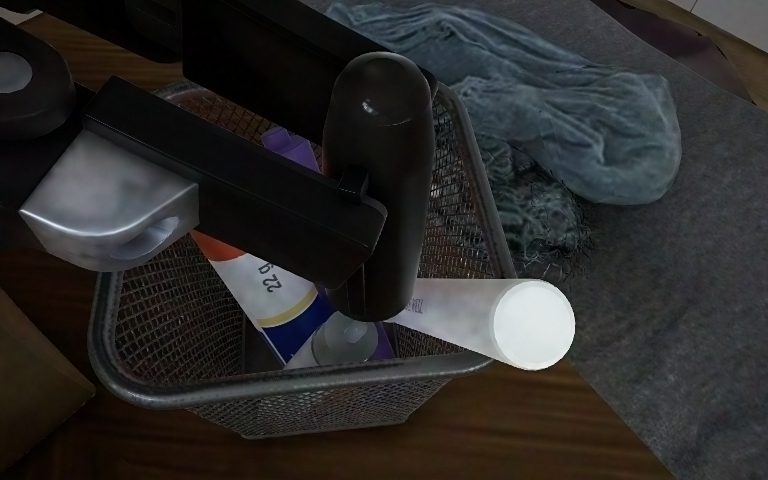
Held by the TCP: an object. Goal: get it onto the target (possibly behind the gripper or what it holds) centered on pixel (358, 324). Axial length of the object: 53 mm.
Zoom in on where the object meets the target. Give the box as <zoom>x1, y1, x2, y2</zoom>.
<zoom>270, 190, 440, 360</zoom>
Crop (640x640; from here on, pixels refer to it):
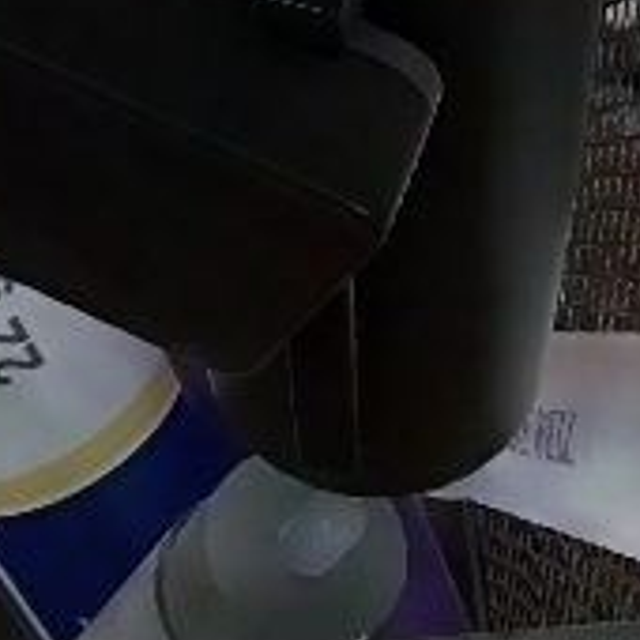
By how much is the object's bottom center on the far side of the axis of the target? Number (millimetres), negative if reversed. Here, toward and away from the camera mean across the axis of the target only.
-0.4
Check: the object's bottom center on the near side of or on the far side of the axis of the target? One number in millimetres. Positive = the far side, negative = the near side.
-0.4
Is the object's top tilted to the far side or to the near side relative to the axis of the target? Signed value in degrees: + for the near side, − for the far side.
+1
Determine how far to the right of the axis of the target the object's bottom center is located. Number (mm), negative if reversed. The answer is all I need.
+2.0
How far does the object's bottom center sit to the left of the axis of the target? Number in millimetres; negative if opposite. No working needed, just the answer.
-2.0
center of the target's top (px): (334, 507)
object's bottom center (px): (376, 342)
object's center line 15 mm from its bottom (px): (385, 193)
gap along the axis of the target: 22.2 mm
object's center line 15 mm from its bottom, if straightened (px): (385, 187)
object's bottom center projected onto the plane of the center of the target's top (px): (365, 515)
